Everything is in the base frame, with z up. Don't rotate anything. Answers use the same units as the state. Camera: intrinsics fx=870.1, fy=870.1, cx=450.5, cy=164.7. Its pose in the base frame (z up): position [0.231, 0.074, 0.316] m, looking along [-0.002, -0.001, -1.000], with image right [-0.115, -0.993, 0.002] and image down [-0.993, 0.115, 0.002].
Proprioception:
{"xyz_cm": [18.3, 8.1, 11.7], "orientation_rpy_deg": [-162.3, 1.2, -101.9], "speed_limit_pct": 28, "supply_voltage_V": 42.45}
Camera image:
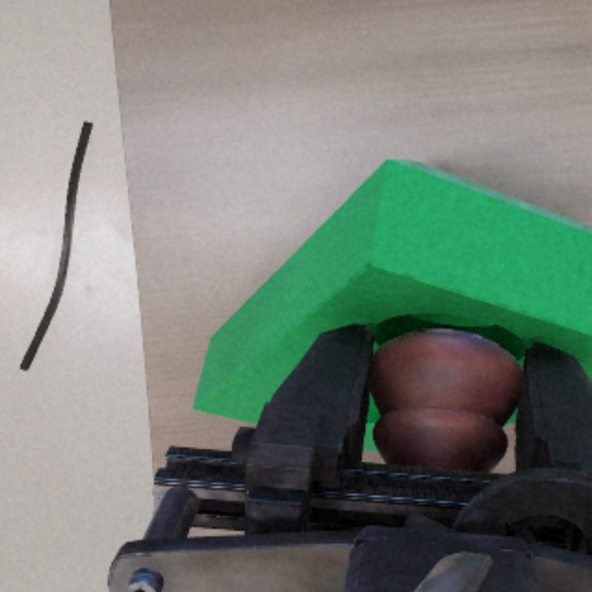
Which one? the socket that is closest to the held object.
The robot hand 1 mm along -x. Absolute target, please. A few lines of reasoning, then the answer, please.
Now at [18.3, 8.1, 11.7]
Move by [-0.1, 0.0, 0.0]
x: 18.3 - 0.1 = 18.2
y: 8.1 + 0.0 = 8.1
z: 11.7 + 0.0 = 11.7
Answer: [18.2, 8.1, 11.7]
